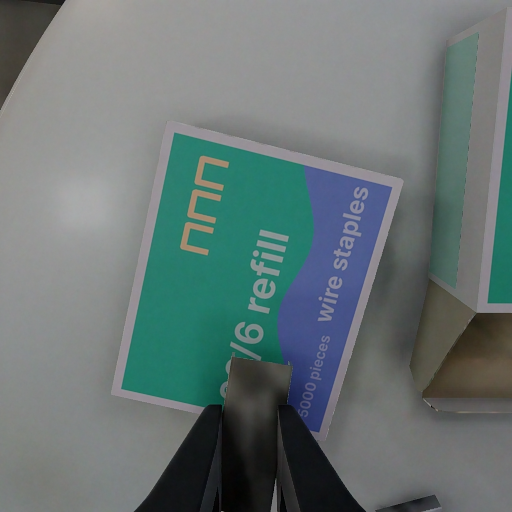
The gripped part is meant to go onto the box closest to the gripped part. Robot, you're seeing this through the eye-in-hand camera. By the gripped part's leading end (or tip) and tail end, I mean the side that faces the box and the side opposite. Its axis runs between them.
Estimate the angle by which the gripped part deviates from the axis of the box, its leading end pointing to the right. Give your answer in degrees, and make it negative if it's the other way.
0
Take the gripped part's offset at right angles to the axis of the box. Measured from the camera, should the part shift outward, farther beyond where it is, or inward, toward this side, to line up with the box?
Inward
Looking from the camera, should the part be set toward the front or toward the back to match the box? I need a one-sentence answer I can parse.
It should be set toward the front.
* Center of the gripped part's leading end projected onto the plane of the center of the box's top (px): (250, 392)
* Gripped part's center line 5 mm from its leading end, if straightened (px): (250, 441)
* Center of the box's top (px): (251, 292)
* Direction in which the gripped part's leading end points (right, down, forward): [-0.01, 0.04, 1.00]
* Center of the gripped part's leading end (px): (250, 428)
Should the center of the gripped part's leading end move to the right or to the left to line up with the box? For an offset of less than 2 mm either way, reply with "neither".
neither
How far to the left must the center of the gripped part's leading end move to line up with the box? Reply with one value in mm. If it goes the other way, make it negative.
-0.2
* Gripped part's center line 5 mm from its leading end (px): (250, 435)
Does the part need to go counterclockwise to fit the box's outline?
No
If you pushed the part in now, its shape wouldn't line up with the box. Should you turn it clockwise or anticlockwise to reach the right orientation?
Turn it clockwise.
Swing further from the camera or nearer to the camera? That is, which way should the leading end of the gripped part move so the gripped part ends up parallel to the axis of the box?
Nearer
